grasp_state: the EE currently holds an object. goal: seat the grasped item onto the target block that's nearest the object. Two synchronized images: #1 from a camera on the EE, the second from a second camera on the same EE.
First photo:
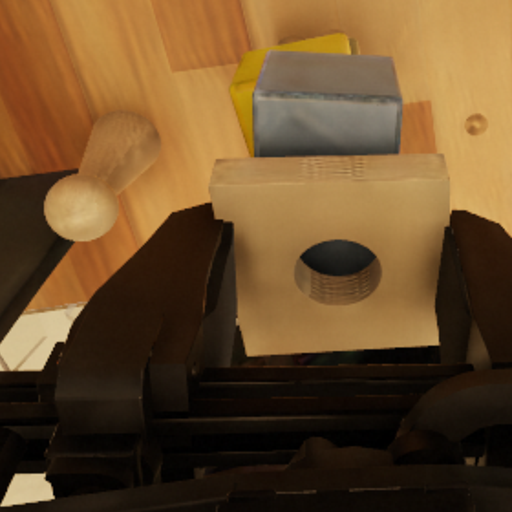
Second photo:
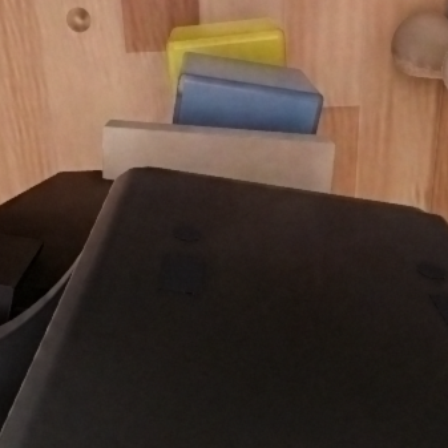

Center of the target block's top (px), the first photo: [325, 230]
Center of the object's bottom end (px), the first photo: [340, 243]
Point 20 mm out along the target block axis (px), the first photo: [323, 284]
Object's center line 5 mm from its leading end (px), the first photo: [340, 259]
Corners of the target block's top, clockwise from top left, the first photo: [250, 91], [405, 98], [386, 342], [257, 342]
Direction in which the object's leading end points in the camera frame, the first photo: [-0.10, -0.56, 0.82]
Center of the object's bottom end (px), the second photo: [213, 232]
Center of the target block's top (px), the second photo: [227, 223]
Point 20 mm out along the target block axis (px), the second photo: [231, 268]
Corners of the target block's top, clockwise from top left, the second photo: [178, 72], [327, 96], [268, 349], [141, 333]
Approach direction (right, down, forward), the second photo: [-0.01, -0.38, 0.93]
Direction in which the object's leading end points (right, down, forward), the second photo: [-0.03, -0.26, 0.96]
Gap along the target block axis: 5.4 mm
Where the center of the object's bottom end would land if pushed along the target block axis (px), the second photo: [213, 221]
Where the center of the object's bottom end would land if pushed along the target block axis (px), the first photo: [340, 230]
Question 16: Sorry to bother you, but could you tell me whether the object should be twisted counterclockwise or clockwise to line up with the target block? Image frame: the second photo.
Clockwise
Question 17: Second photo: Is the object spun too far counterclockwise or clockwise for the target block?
Counterclockwise
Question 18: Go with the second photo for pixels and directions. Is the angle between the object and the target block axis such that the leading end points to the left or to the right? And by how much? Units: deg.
1.3° left
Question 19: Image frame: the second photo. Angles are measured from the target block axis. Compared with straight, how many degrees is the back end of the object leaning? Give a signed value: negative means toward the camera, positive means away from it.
-6.9°
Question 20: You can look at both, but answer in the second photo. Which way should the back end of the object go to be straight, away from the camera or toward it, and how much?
Away from the camera, 6.9 degrees.
